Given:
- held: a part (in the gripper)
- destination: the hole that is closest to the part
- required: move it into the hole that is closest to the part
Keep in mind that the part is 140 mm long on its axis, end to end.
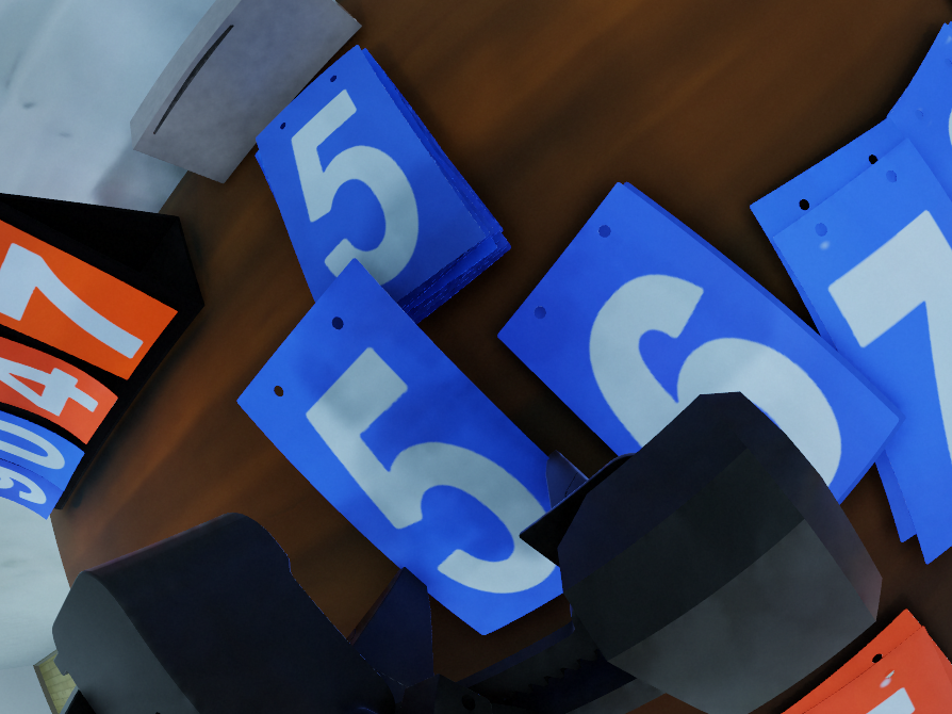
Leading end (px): (285, 335)
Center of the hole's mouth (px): (188, 80)
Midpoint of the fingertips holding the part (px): (481, 527)
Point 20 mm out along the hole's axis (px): (193, 96)
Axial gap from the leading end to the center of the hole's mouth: 174.7 mm
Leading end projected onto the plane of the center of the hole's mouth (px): (196, 91)
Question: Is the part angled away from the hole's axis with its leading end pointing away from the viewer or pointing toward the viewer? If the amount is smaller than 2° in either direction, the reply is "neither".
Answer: Toward
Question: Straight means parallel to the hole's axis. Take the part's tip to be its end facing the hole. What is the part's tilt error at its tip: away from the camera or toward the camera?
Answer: The tip is off by 13° toward the camera.
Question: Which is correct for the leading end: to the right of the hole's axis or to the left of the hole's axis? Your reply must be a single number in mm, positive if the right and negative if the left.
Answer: 2.4
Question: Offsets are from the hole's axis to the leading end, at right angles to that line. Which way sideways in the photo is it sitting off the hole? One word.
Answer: right
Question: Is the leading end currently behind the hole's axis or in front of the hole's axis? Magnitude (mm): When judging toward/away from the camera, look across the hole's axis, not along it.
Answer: 9.1 mm behind
